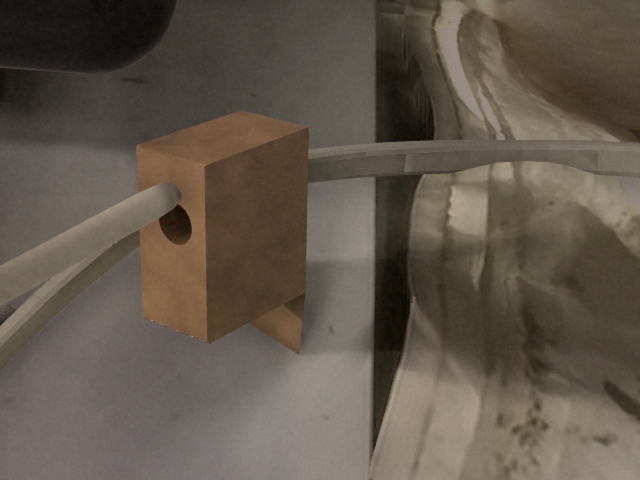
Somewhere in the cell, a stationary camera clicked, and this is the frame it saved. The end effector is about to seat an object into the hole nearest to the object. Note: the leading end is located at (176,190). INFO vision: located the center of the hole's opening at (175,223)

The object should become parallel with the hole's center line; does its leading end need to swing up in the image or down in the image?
Down
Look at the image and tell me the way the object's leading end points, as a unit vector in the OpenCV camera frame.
[0.64, -0.41, 0.65]
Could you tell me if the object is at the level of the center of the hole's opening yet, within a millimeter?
Yes
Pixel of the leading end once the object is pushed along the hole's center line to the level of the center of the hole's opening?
(178,189)
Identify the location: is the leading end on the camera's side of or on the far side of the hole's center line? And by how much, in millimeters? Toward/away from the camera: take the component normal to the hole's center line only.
6 mm to the camera's side
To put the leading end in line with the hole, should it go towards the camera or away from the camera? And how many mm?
6 mm away
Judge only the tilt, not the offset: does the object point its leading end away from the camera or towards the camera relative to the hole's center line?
Towards
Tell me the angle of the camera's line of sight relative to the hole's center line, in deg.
48
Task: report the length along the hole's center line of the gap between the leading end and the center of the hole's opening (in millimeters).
1
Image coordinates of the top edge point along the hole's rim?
(166,202)
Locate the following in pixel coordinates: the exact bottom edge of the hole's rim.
(183,244)
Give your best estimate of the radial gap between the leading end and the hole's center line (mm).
9
